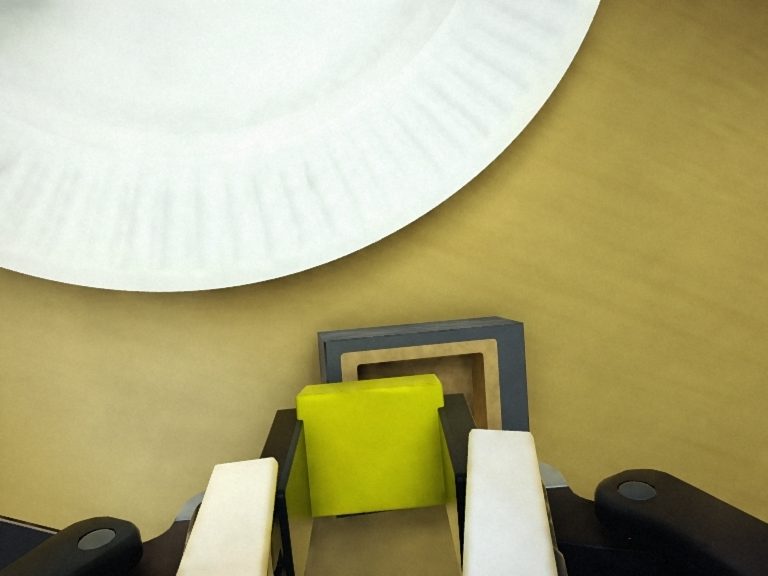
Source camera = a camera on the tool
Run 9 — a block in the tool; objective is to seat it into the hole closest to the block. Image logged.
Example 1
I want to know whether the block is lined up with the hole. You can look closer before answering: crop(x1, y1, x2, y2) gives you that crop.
crop(140, 116, 600, 576)
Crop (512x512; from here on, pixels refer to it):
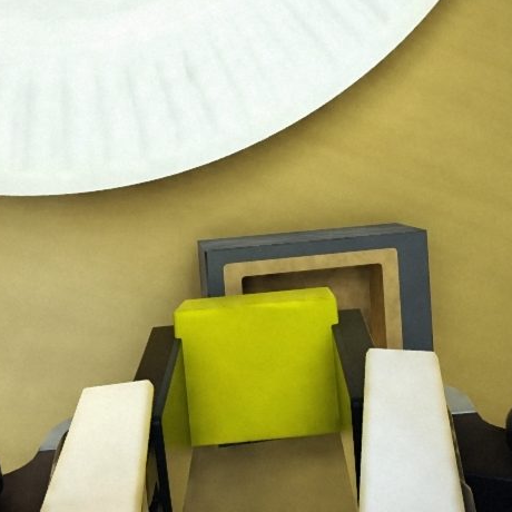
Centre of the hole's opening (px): (316, 328)
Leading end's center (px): (261, 353)
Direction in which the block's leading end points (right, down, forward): [0.00, 0.02, 1.00]
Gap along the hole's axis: 4.0 mm
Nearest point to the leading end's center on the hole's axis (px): (321, 333)
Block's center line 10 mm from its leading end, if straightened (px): (270, 366)
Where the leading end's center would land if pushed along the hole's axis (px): (258, 348)
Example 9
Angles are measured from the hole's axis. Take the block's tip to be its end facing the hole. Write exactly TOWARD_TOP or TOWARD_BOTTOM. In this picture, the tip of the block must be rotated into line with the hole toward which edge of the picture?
TOWARD_TOP
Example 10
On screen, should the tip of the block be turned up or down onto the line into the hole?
up
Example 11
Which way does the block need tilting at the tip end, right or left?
Left
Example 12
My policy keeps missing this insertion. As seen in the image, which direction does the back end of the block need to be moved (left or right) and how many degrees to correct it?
Right, 10 degrees
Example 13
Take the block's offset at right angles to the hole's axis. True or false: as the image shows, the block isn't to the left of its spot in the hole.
False
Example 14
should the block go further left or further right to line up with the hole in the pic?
further right
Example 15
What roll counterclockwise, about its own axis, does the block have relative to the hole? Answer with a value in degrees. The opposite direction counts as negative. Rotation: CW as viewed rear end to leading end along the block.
+1
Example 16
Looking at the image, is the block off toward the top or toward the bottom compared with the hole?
It's off toward the bottom of the image.
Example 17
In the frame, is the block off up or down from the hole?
down
